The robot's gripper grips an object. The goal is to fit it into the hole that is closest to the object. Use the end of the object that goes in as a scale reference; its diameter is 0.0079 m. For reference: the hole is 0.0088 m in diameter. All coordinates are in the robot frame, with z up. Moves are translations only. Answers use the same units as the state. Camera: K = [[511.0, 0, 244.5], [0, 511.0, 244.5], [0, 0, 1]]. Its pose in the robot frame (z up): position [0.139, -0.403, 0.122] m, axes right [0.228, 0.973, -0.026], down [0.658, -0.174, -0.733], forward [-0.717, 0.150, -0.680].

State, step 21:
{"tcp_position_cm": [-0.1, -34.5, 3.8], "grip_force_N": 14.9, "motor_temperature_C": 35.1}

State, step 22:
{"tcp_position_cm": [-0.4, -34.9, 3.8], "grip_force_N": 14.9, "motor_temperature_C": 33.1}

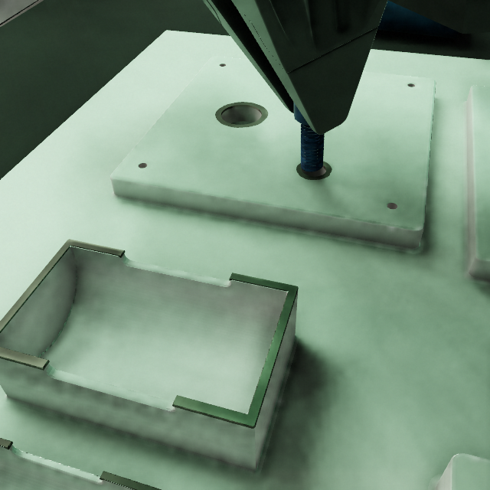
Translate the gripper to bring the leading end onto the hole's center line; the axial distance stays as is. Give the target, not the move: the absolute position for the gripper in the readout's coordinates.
[-0.5, -34.8, 3.8]
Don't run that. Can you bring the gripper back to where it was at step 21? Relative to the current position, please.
[0.3, 0.4, 0.0]
